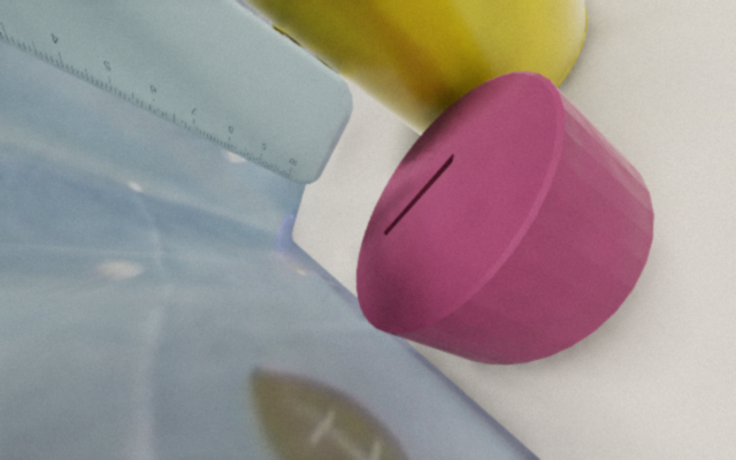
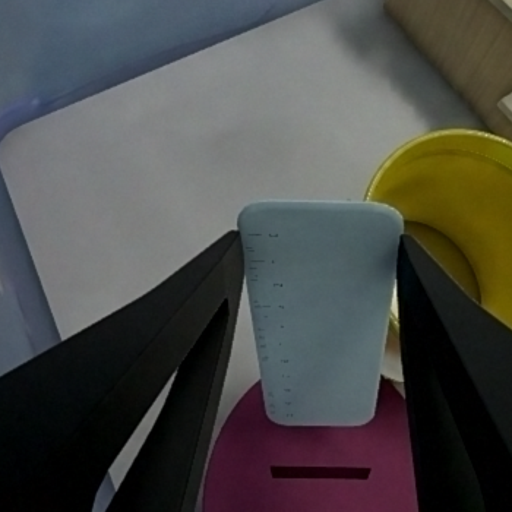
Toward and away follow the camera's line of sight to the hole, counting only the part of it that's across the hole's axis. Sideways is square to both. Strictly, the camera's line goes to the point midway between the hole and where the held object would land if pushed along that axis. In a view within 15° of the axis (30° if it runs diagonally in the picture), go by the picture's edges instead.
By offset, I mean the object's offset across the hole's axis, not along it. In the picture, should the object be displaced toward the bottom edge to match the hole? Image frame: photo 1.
Yes
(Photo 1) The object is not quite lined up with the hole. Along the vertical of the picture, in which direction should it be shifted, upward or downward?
Downward
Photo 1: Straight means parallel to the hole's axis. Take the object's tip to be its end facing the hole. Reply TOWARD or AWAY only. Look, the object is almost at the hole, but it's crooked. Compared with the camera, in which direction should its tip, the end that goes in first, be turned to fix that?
TOWARD
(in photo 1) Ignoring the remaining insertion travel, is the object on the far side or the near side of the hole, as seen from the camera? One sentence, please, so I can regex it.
It is on the far side.
